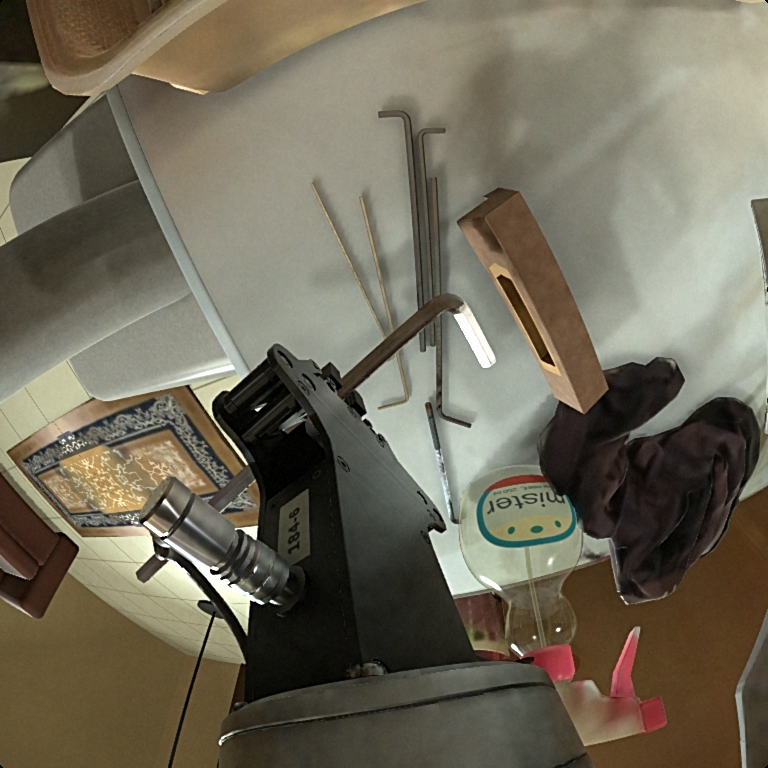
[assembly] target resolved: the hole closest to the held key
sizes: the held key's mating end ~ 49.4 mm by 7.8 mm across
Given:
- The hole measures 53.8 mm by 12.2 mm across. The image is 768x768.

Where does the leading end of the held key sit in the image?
(476, 320)
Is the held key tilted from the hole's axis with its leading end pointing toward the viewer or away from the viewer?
Away
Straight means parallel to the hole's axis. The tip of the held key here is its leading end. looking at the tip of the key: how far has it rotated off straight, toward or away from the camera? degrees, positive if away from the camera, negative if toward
+4°
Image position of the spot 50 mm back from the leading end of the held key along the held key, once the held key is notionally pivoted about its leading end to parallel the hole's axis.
(402, 382)
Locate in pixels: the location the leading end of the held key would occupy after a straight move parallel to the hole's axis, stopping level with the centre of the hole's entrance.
(493, 306)
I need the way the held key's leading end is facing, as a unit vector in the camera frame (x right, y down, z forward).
[0.74, -0.67, 0.07]
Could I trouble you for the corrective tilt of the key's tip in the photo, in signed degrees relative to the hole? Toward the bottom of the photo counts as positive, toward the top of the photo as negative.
+2°
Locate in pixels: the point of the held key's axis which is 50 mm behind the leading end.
(405, 385)
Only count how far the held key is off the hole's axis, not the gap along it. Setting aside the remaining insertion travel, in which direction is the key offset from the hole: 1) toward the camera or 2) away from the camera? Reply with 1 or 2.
2
